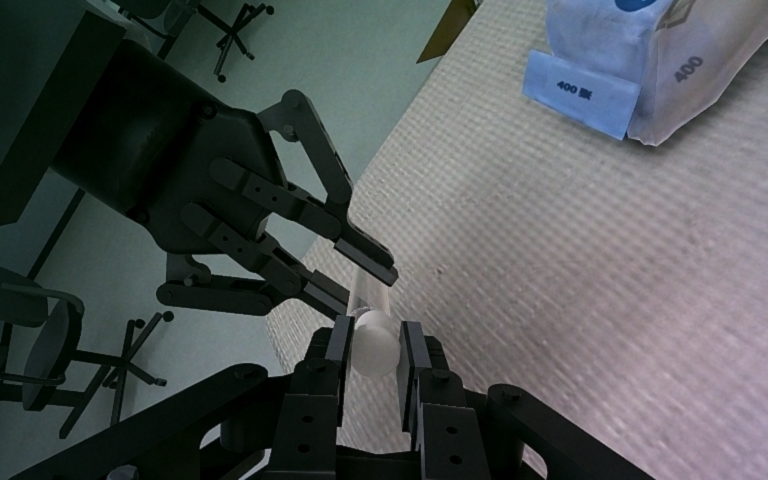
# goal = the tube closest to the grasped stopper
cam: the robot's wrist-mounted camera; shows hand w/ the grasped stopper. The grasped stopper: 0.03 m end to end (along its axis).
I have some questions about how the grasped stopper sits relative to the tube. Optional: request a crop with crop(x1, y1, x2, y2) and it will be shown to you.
crop(330, 270, 430, 370)
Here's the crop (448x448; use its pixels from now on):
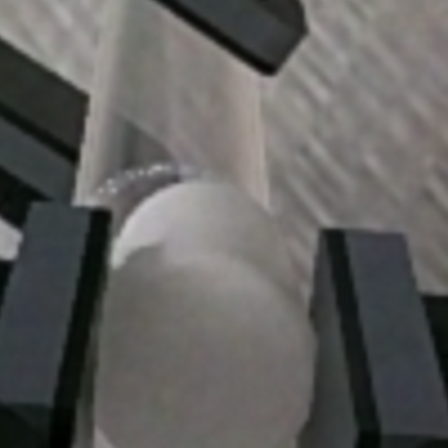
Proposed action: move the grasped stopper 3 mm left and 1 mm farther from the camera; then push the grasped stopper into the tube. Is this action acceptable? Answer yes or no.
No. Tilt the grasped stopper's tail end 5 deg farther from the camera, pivoting on its leading end. Then make that move, and push it straight in.
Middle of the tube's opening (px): (169, 265)
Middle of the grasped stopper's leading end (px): (200, 262)
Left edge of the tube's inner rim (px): (76, 264)
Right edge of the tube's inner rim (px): (263, 267)
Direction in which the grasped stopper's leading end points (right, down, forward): [-0.02, -0.10, 0.99]
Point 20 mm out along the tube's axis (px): (166, 356)
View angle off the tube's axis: 22 deg
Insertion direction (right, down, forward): [-0.02, -0.20, 0.98]
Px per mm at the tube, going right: 10.5
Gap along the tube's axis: 1 mm
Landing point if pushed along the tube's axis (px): (200, 257)
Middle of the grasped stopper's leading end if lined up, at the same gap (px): (169, 270)
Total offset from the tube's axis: 3 mm
